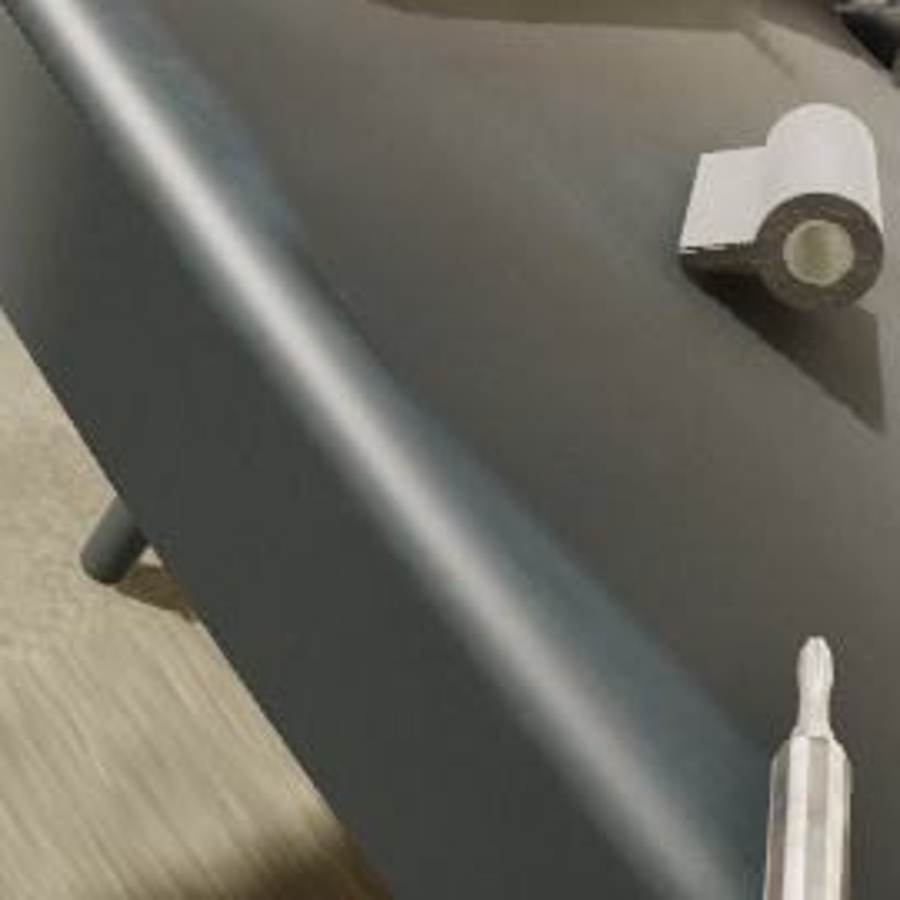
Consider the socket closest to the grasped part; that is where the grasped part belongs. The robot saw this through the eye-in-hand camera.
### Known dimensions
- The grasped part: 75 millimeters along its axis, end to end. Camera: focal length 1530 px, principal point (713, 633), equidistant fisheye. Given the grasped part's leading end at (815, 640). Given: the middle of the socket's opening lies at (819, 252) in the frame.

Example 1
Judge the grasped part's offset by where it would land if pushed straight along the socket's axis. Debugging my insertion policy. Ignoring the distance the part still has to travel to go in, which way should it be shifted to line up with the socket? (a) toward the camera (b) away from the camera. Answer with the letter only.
a

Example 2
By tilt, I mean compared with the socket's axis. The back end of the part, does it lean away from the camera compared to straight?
Yes

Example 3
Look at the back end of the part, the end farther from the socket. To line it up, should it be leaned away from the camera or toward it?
Toward it
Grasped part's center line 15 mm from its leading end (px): (811, 763)
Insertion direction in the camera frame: [0.07, -0.57, 0.82]
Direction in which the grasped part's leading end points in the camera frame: [0.07, -0.74, 0.67]
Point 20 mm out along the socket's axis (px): (818, 306)
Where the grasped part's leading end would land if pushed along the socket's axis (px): (820, 293)
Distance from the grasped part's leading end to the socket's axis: 6 mm
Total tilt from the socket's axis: 12.4 degrees
